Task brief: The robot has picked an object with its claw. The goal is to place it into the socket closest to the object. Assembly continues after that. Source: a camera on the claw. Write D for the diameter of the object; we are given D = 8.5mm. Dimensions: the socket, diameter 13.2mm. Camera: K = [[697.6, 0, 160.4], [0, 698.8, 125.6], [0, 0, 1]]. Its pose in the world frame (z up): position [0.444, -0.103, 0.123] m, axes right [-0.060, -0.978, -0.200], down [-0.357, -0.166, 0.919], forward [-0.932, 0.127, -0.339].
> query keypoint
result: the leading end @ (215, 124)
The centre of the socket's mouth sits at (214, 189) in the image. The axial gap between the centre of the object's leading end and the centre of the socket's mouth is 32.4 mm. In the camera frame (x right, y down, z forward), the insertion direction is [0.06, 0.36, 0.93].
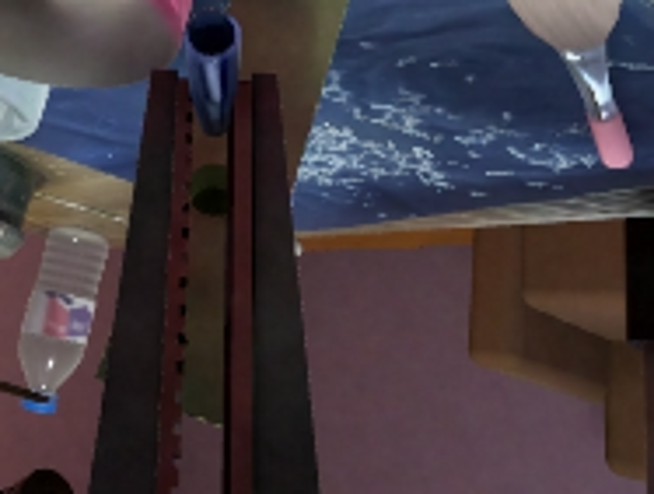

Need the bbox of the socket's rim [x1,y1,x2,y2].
[187, 163, 241, 216]
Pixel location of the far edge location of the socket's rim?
(215, 163)
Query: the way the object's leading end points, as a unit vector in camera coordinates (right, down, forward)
[0.09, 0.33, 0.94]
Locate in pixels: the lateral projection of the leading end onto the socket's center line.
(216, 145)
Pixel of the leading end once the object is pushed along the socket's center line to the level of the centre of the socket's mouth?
(213, 171)
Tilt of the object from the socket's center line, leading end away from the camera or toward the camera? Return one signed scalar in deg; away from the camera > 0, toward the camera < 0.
1.7
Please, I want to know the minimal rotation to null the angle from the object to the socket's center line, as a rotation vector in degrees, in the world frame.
[0, 2, -1]
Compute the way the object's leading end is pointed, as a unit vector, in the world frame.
[-1.00, -0.02, -0.03]
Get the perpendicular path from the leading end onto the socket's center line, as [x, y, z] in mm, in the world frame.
[0.0, -1.1, 4.3]
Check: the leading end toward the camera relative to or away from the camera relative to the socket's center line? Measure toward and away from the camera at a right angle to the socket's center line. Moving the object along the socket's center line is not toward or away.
away
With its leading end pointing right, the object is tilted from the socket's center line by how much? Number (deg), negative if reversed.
1.5
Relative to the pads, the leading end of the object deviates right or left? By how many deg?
right, 2.9 deg
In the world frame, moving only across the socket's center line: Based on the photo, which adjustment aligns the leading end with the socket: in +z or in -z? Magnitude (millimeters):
+z, 4.3 mm
